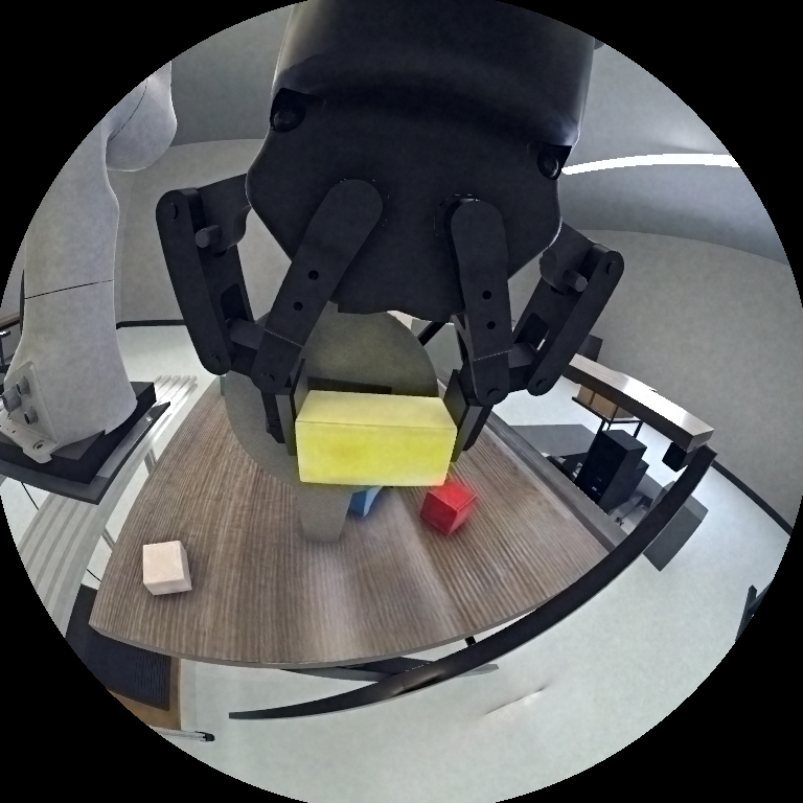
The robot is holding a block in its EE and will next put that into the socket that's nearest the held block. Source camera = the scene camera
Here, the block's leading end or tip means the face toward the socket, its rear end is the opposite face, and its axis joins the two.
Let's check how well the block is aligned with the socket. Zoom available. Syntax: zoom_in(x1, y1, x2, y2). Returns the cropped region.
zoom_in(180, 210, 580, 610)
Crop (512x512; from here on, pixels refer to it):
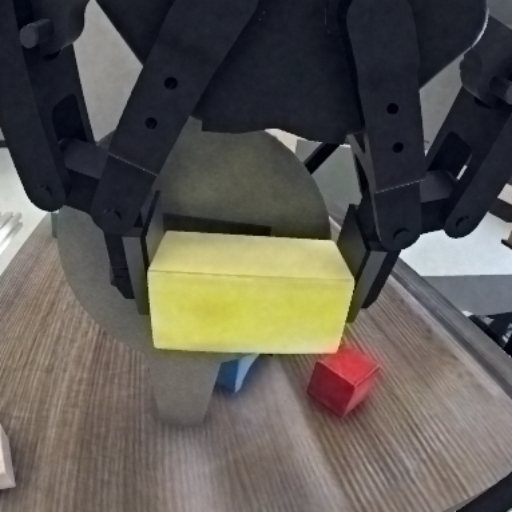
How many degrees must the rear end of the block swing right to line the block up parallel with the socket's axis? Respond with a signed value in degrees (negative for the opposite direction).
0
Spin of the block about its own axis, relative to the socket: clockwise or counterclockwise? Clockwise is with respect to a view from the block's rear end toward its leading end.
counterclockwise
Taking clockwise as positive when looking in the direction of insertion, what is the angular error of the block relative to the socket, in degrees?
-4°
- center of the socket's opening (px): (189, 258)
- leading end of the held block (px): (248, 270)
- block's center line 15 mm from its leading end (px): (250, 292)
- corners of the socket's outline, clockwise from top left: (108, 206), (279, 227), (264, 303), (110, 285)
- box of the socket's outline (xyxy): [108, 206, 279, 303]
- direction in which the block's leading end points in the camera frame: [-0.13, -0.44, 0.89]
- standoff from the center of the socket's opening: 7.9 mm
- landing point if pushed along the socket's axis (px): (247, 260)
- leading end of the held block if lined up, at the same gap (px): (187, 268)
